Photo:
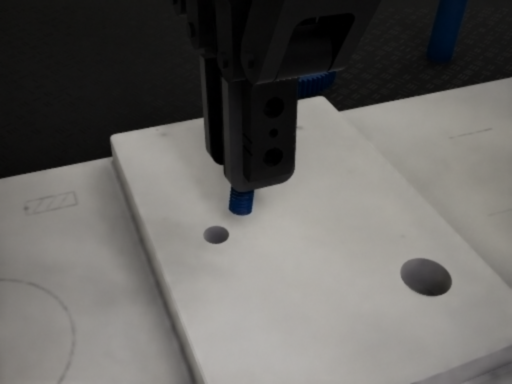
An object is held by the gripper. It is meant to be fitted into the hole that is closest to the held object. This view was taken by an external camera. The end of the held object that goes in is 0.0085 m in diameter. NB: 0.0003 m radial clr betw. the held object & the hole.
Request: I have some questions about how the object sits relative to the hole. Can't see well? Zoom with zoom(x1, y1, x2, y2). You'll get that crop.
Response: zoom(180, 150, 300, 270)
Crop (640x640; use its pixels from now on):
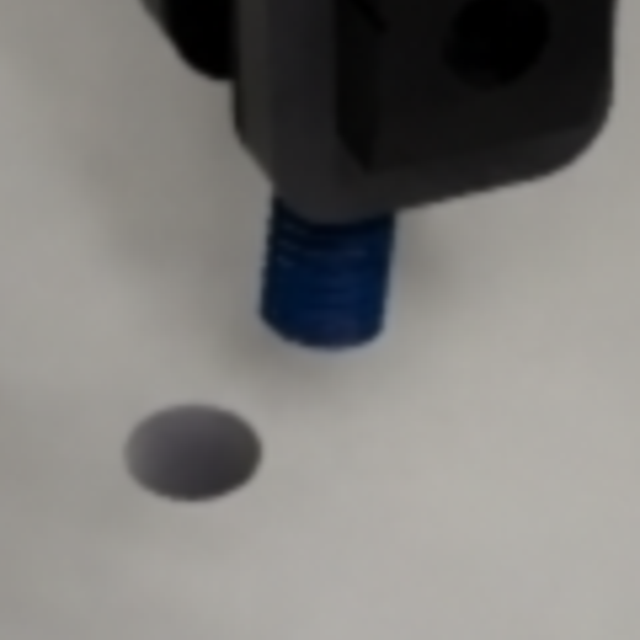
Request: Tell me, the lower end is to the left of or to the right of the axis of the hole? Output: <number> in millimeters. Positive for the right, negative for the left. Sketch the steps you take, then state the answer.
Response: Lower end at [321, 319], hole at [192, 450]
Gap along the axis ≈ 9.5 mm
Pushed straight in, it lands at [318, 424]
Its miss has a component of 125.5 px to the right
Scale that way ≈ 14.92 px/mm
Offset = 125.5 / 14.92 = 8.4 mm
Answer: 8.4
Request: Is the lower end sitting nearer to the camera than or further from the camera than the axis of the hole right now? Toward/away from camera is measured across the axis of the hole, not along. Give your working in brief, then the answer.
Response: Lower end at [321, 319], hole at [192, 450]
Gap along the axis ≈ 9.5 mm
Pushed straight in, it lands at [318, 424]
Its miss has a component of 26.4 px further from the camera
Scale that way ≈ 10.34 px/mm
Offset = 26.4 / 10.34 = 2.6 mm
Answer: further
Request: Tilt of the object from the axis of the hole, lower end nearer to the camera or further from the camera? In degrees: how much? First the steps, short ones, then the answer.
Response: Lower end at [321, 319]
10 mm back along its center line: [333, 184]
If it were straight, that would be at [324, 201]
The difference has a component of 19.1 px further from the camera
At about 9.92 px/mm, that's 19.1 / 9.92 = 1.9 mm
Its top leans asin(1.9 / 10) = 11° that way, so its lower end points nearer to the camera
Answer: 11 degrees nearer
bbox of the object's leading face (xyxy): [258, 287, 383, 352]
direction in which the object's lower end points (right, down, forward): [-0.09, 0.88, 0.47]
